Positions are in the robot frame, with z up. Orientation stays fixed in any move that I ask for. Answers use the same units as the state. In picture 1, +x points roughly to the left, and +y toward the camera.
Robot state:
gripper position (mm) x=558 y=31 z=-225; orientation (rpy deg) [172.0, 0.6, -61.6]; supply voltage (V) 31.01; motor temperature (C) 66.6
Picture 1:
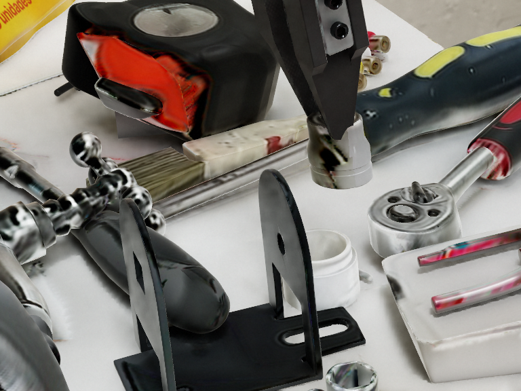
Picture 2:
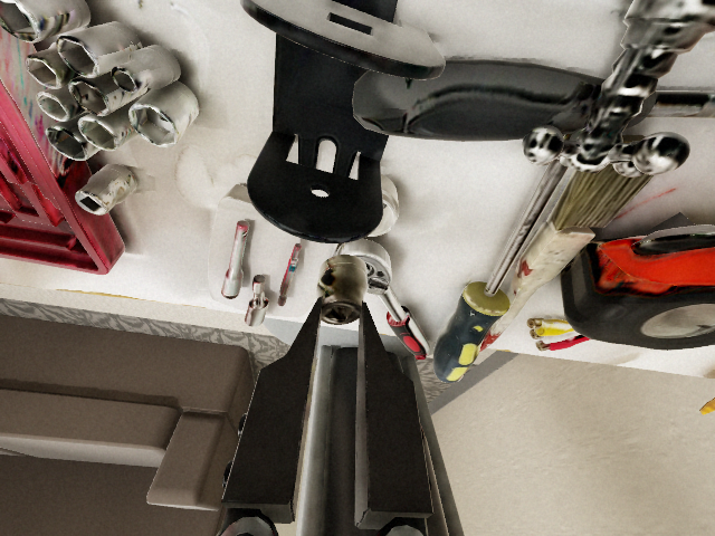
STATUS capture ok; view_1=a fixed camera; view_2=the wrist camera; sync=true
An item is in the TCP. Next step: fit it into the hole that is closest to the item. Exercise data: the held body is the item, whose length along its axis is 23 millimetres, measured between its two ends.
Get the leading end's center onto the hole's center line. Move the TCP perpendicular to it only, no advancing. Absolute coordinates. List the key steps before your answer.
Now at x=558 y=31 z=-225
Move by x=10 y=-7 z=0
x: 558 + 10 = 568
y: 31 - 7 = 24
z: -225 + 0 = -225
Final answer: x=568 y=24 z=-225

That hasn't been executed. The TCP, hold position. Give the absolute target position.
x=558 y=31 z=-225
